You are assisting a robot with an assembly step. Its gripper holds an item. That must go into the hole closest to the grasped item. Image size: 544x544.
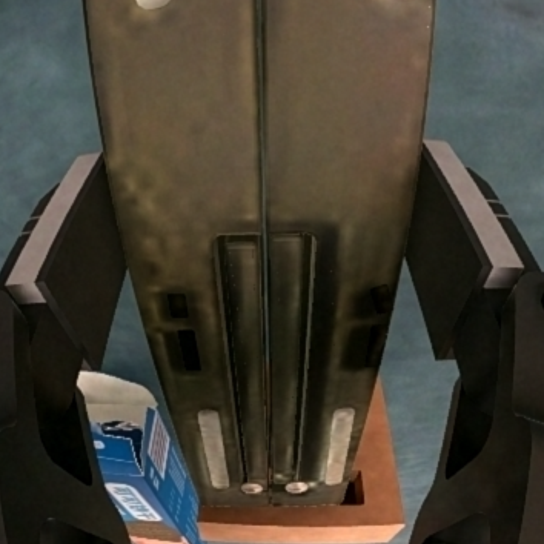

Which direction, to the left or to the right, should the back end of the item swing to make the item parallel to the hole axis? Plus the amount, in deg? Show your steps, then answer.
Leading end at (270, 490)
50 mm back along its center line: (268, 414)
If it were straight, that would be at (282, 422)
The difference has a component of 16.2 px to the left
At about 3.35 px/mm, that's 16.2 / 3.35 = 4.8 mm
Its back end leans asin(4.8 / 50) = 6° that way, so its leading end points to the right
Final answer: Right, 6°

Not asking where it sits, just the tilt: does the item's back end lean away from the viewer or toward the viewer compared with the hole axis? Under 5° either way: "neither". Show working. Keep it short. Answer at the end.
If it were straight, the item would be seen about 24° from end-on
It's seen about 27° from end-on
Its back end leans 27 - 24 = 3° away from the viewer, so its leading end points toward the viewer
Final answer: neither

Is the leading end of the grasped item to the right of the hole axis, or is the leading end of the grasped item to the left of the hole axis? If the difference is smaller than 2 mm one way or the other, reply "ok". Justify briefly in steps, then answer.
Leading end at (270, 490), hole at (296, 486)
Gap along the axis ≈ 3.5 mm
Pushed straight in, it lands at (269, 493)
Its miss has a component of 24.1 px to the left
Scale that way ≈ 2.46 px/mm
Offset = 24.1 / 2.46 = 9.8 mm
Final answer: Left

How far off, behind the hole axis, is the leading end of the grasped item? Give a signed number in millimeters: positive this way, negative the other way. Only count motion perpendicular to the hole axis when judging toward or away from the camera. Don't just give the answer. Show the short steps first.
Leading end at (270, 490), hole at (296, 486)
Gap along the axis ≈ 3.5 mm
Pushed straight in, it lands at (269, 493)
Its miss has a component of 12.8 px toward the viewer
Scale that way ≈ 2.21 px/mm
Offset = 12.8 / 2.21 = 5.8 mm
Final answer: -5.8

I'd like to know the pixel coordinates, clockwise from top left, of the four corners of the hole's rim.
(228, 465), (361, 469), (365, 504), (226, 501)

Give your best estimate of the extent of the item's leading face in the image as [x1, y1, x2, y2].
[199, 471, 342, 506]

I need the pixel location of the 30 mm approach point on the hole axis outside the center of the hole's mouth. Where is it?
(307, 451)

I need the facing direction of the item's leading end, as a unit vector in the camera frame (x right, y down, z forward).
[0.02, 0.75, 0.66]

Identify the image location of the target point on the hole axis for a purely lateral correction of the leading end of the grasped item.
(297, 483)
